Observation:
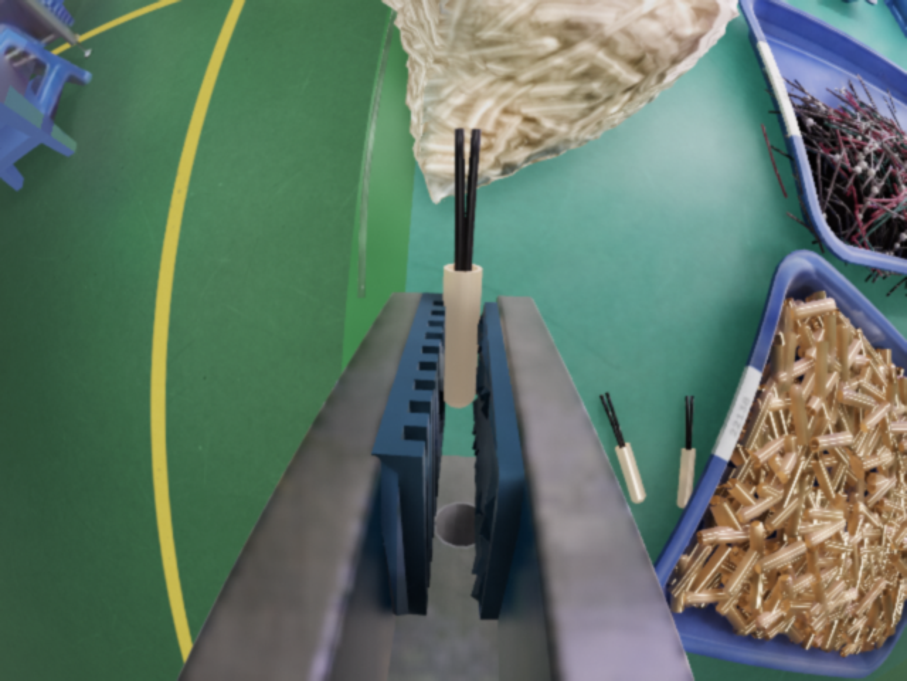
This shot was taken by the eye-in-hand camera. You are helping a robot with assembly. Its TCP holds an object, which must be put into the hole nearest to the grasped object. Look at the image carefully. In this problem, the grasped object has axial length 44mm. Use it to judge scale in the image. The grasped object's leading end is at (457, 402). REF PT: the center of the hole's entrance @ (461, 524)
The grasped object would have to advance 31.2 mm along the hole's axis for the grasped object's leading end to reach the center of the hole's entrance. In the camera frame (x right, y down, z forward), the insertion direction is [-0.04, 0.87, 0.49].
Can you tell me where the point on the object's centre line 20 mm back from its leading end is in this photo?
(462, 287)
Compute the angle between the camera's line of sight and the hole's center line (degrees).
36
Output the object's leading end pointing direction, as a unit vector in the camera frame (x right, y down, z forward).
[-0.03, 0.92, 0.39]
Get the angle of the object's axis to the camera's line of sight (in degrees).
59
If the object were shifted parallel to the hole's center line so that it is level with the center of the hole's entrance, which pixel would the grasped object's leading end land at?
(451, 515)
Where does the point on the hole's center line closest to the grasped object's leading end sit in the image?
(471, 411)
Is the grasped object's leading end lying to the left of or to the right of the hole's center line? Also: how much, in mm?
2.3 mm left
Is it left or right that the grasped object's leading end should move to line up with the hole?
right
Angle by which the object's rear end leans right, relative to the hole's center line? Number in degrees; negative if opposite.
-1
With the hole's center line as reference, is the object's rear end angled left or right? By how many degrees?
1 degree left
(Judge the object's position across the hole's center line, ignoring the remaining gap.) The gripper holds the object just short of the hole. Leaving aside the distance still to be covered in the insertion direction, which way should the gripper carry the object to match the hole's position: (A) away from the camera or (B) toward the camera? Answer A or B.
B
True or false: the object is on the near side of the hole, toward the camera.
False
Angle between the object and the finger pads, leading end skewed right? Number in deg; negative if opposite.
0
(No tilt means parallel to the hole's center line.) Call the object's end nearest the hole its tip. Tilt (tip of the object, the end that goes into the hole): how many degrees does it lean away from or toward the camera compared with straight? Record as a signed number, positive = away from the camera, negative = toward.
-6°
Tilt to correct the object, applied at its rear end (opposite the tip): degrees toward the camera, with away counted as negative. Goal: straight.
6°
